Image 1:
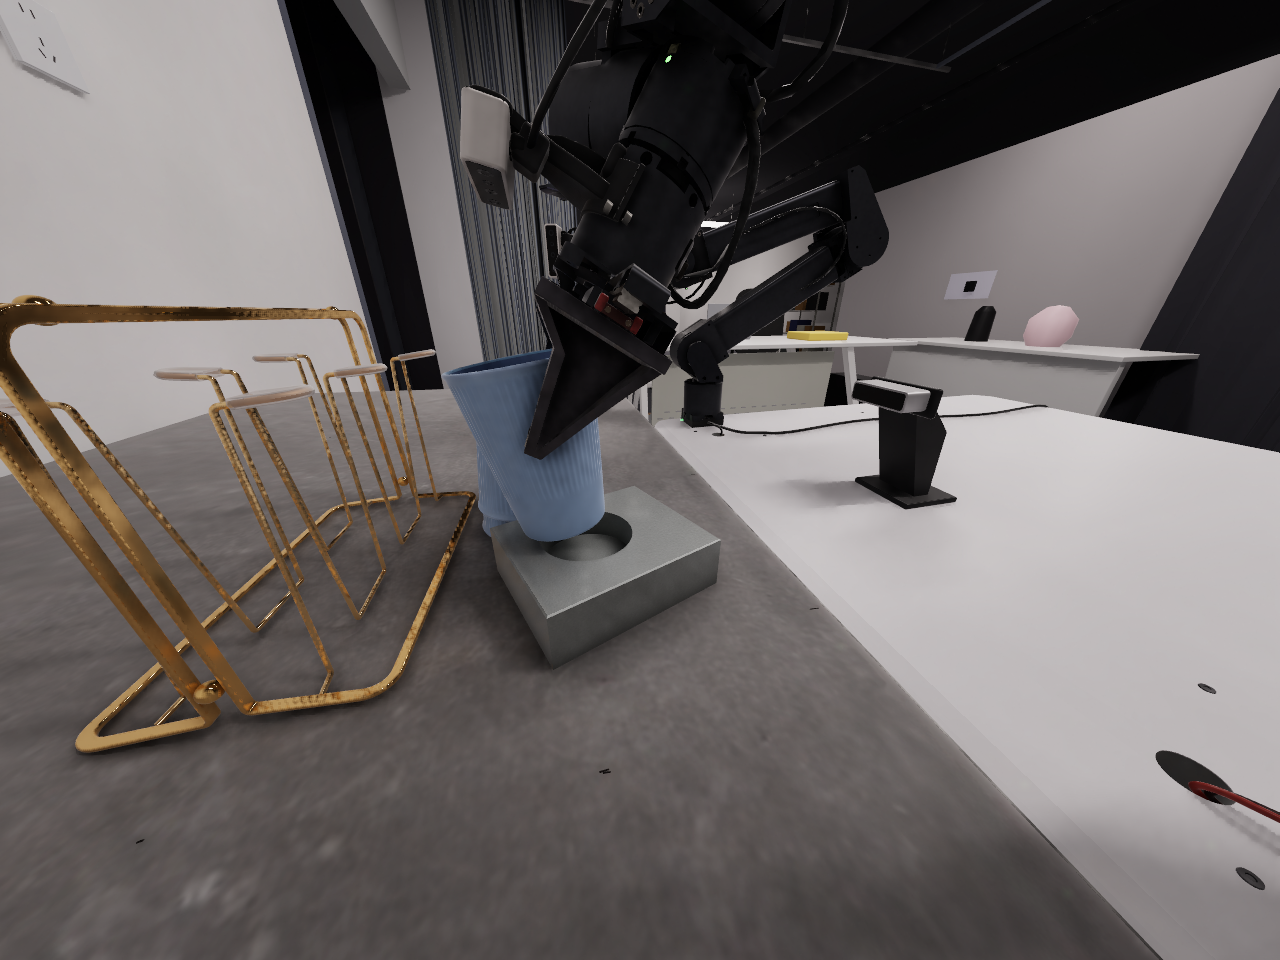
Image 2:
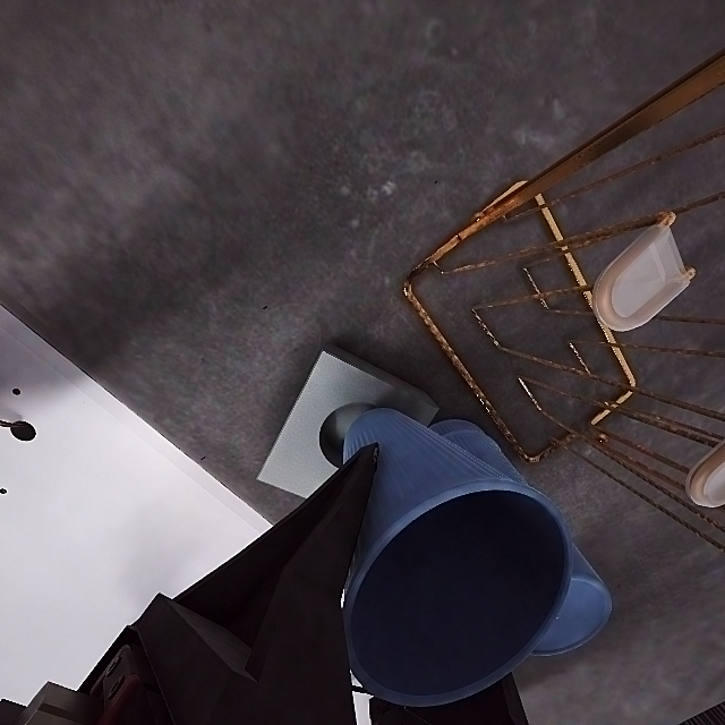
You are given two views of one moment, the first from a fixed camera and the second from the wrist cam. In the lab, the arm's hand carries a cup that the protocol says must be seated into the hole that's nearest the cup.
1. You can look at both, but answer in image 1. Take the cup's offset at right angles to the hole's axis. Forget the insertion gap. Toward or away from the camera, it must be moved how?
Toward the camera
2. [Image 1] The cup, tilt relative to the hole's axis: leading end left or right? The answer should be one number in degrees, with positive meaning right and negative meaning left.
10
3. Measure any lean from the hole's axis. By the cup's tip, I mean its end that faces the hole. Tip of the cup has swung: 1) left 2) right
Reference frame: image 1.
2
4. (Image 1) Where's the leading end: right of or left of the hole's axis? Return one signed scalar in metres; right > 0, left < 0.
-0.0136
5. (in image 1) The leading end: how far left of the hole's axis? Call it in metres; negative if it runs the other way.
0.0136
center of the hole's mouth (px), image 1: (586, 533)
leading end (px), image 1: (565, 518)
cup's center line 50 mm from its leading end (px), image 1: (545, 451)
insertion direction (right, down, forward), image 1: [0.00, 0.91, 0.41]
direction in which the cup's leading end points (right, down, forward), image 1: [0.17, 0.90, 0.41]
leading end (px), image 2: (379, 442)
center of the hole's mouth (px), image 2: (358, 438)
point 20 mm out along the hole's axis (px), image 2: (359, 454)
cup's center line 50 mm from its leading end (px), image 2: (404, 484)
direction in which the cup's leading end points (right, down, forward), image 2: [-0.20, -0.15, 0.97]
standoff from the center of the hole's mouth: 0.0079 m
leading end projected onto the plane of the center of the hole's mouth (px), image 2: (378, 436)
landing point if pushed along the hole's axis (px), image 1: (566, 528)
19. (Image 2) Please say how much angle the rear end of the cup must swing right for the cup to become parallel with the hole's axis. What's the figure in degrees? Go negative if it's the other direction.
-9
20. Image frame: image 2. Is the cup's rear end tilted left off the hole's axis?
no
